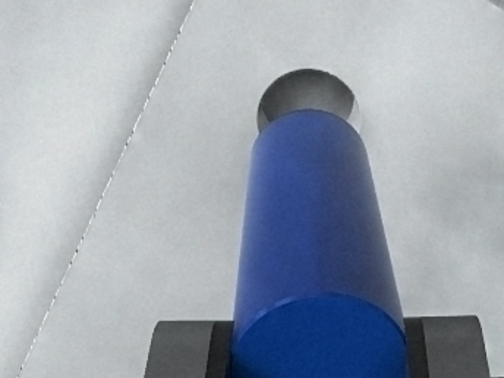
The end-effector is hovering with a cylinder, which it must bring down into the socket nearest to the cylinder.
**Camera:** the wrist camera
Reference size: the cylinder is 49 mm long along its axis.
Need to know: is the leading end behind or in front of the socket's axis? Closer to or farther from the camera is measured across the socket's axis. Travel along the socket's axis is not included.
in front
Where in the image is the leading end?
[309, 165]
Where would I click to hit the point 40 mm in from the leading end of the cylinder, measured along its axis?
[318, 319]
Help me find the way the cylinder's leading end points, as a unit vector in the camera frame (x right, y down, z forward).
[-0.07, -0.49, 0.87]
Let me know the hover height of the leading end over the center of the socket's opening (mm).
29.5 mm
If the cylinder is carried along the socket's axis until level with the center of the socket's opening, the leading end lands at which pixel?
[304, 101]
